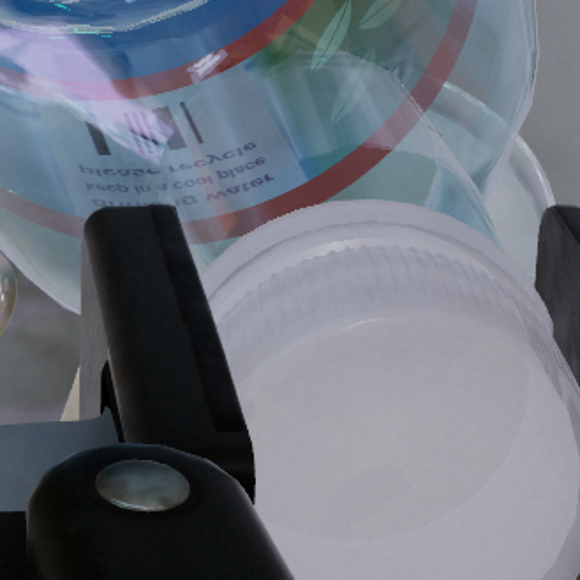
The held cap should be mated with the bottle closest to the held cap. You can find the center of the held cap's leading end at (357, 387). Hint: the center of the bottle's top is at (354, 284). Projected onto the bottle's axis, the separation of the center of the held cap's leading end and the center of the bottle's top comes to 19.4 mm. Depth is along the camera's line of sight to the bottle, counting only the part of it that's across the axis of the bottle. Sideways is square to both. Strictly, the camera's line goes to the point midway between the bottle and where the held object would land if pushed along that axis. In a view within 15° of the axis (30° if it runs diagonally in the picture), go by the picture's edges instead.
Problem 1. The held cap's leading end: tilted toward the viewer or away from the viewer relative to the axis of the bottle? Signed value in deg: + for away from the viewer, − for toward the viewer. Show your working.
If it were straight, the held cap would be seen about 38° from end-on
It's seen about 30° from end-on
Its tail end leans 38 - 30 = 8° toward the viewer, so its leading end points away from the viewer
So: 8
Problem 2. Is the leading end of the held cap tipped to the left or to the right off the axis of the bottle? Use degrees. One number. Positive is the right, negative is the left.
3
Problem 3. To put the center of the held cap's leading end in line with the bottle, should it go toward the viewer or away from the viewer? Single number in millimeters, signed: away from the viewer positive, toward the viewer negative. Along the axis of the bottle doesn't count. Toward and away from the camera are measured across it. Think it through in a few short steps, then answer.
Leading end at (357, 387), bottle at (354, 284)
Gap along the axis ≈ 19.4 mm
Pushed straight on, it lands at (282, 244)
Its miss has a component of 68.7 px toward the viewer
Scale that way ≈ 10.81 px/mm
Offset = 68.7 / 10.81 = 6.4 mm
So: 6.4
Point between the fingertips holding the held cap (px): (350, 330)
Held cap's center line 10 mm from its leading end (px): (386, 460)
